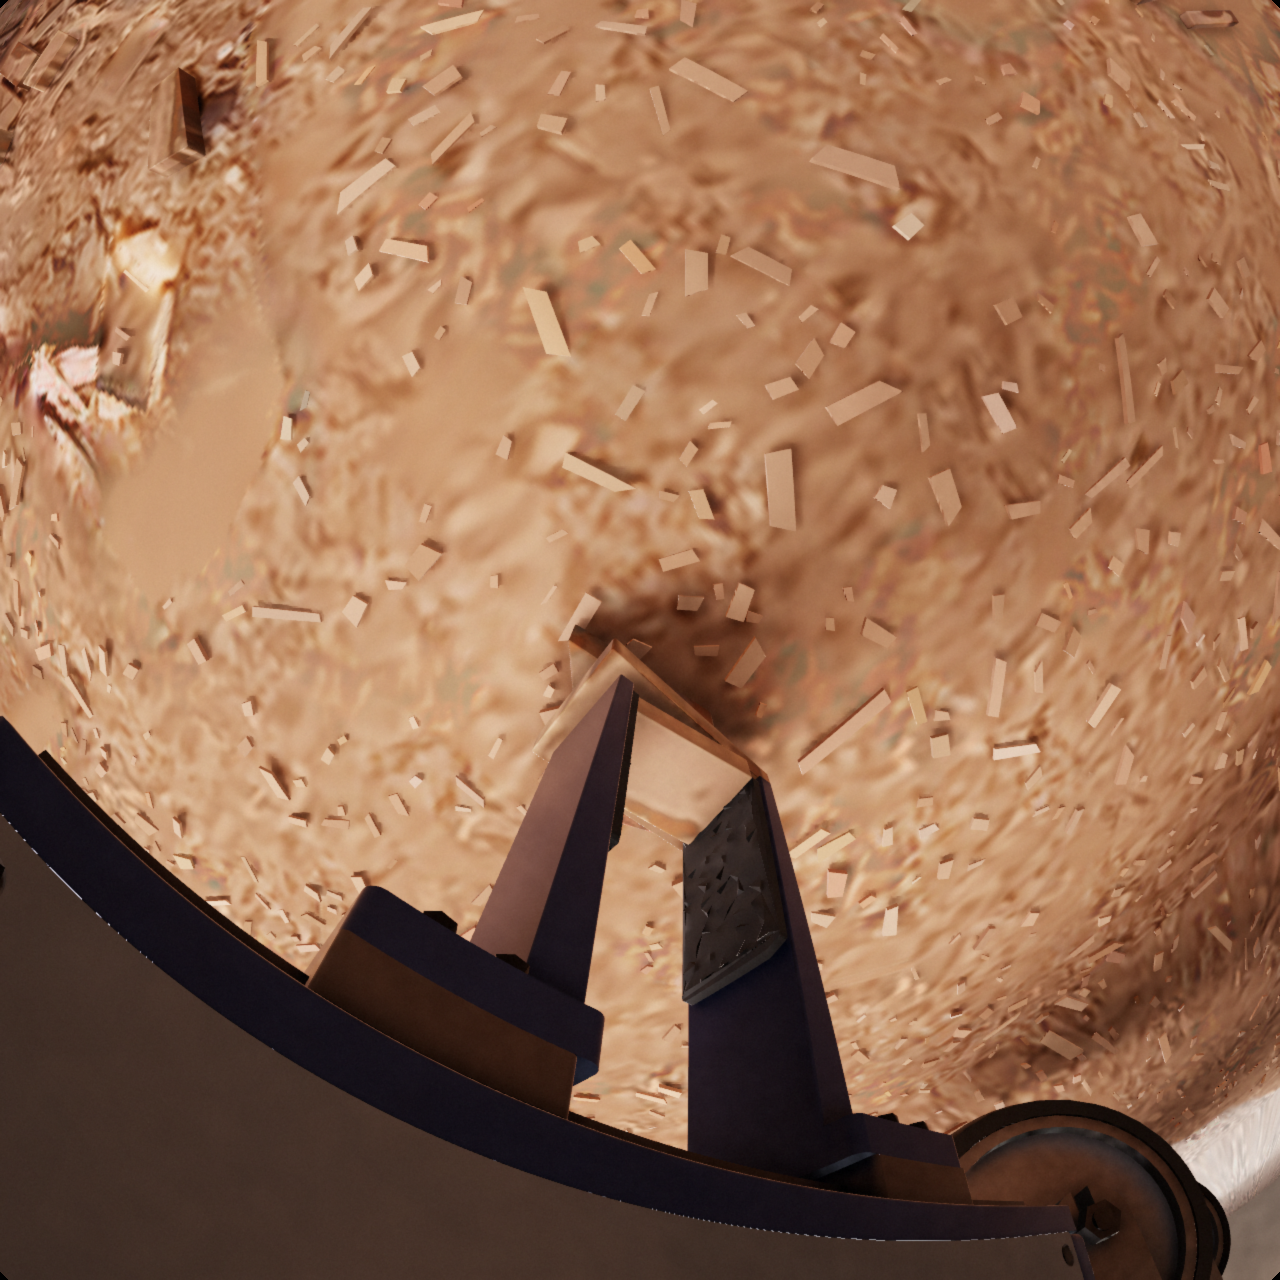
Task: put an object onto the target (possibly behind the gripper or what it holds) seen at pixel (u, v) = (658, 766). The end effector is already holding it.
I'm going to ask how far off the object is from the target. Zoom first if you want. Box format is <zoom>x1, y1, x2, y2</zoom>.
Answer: <zoom>440, 540, 870, 970</zoom>
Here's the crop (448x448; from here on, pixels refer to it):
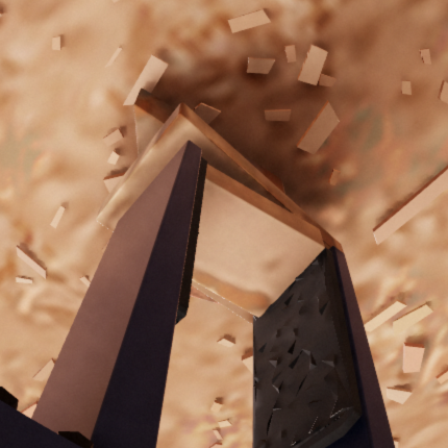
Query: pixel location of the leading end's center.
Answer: (232, 231)
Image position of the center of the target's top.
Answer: (227, 235)
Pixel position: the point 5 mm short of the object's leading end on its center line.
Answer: (232, 242)
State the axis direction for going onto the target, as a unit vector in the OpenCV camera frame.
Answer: [0.02, -0.30, 0.95]
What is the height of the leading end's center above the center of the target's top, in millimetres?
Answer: 3
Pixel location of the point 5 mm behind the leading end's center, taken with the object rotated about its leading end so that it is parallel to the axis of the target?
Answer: (232, 242)
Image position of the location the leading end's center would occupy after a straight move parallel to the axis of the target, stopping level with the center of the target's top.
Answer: (231, 225)
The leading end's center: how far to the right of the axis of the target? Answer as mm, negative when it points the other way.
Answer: 1
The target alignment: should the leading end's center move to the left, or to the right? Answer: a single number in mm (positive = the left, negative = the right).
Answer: 1
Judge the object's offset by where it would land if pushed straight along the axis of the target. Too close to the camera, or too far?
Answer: Too close.
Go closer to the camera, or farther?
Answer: Farther.
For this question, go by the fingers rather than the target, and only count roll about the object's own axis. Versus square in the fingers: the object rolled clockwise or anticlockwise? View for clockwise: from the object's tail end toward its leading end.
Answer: anticlockwise
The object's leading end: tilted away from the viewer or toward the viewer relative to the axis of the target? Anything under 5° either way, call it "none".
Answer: none
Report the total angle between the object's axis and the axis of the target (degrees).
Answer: 0.4
